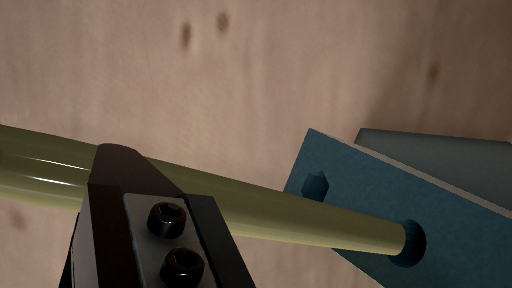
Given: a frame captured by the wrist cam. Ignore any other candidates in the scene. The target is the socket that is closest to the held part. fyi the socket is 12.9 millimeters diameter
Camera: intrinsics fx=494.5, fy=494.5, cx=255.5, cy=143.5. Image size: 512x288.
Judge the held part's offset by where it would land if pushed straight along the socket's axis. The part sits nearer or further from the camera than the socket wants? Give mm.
Further, 1.9 mm.
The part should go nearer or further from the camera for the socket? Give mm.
Nearer, 1.9 mm.
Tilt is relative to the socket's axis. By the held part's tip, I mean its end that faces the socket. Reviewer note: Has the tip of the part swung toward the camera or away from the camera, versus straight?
The tip has swung 19.3° toward the camera.
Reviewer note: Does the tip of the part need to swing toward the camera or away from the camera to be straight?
The tip needs to swing 19.3° away from the camera.
